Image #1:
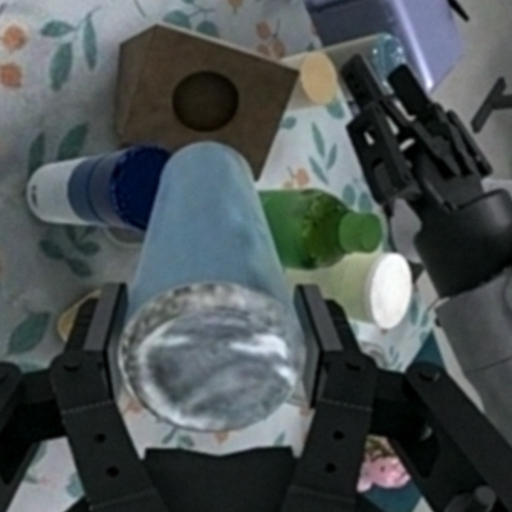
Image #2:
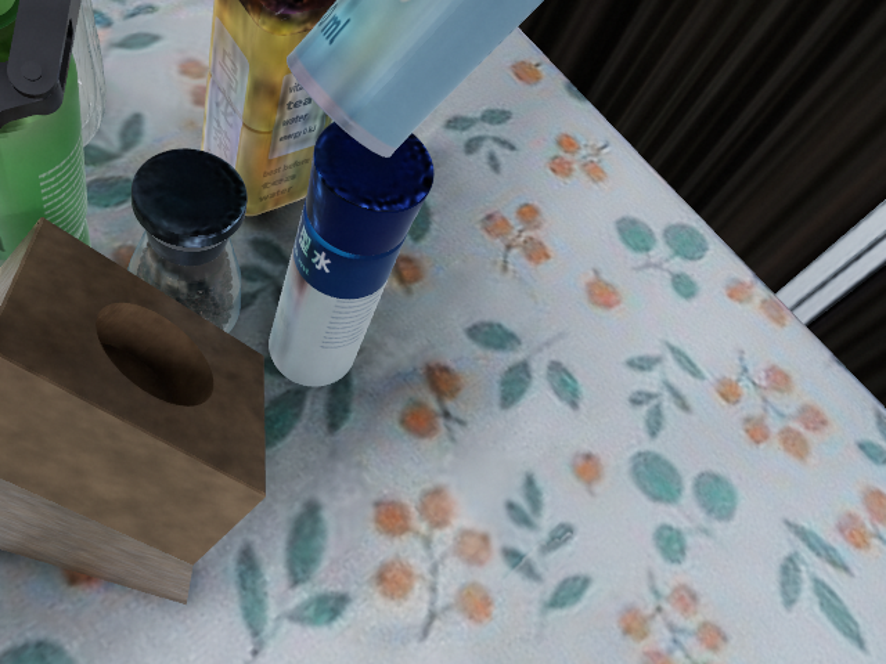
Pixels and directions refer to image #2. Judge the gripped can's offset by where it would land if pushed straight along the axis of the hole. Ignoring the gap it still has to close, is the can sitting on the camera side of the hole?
No
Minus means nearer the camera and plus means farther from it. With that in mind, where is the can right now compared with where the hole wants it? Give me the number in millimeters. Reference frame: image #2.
+16.8 mm
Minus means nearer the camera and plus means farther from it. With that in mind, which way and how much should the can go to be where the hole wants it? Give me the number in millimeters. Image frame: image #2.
-16.8 mm
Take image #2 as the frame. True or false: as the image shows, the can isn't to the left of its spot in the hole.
False
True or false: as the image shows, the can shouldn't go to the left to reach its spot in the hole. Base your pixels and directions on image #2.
True
